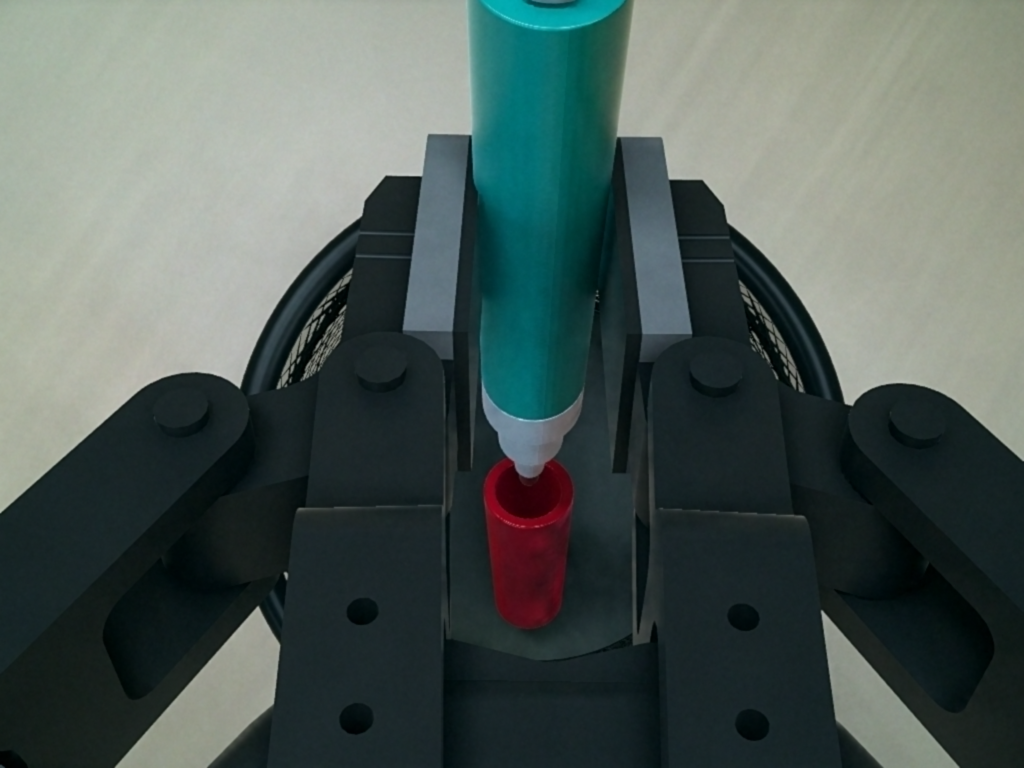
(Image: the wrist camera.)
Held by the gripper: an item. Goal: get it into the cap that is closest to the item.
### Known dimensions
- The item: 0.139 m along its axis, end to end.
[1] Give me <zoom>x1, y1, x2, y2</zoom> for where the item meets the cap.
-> <zoom>420, 380, 640, 600</zoom>
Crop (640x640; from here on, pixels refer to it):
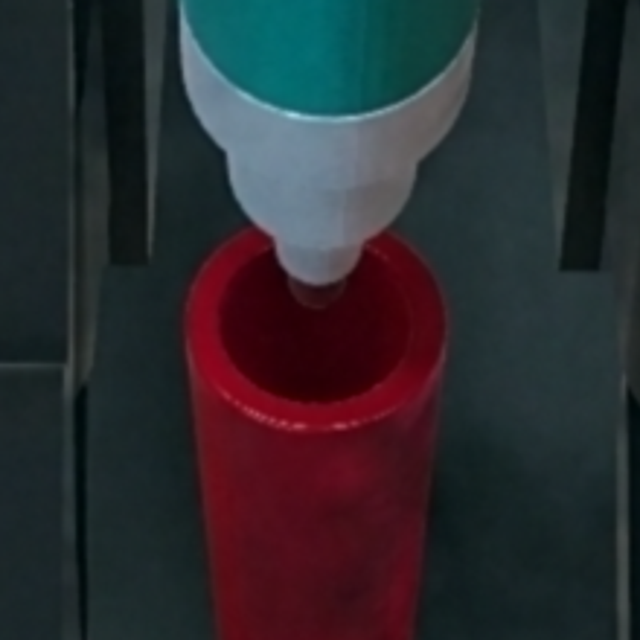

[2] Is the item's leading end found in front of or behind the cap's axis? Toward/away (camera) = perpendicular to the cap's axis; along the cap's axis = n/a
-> Behind

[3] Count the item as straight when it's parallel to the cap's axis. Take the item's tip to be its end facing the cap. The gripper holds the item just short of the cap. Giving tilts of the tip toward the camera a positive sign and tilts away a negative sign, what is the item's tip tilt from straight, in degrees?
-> -12°

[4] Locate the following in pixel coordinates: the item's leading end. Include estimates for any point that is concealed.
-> [316, 288]

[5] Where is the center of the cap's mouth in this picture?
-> [316, 317]

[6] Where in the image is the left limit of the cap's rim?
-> [218, 317]

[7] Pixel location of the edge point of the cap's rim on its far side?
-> [316, 237]

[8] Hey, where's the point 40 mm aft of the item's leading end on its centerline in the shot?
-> [328, 13]

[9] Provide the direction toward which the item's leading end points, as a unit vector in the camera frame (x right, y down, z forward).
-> [0.00, 0.44, 0.90]

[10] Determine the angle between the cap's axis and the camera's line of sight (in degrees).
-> 33°

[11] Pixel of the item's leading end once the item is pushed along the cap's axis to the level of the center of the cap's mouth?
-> [316, 304]

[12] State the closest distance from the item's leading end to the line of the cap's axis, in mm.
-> 1 mm
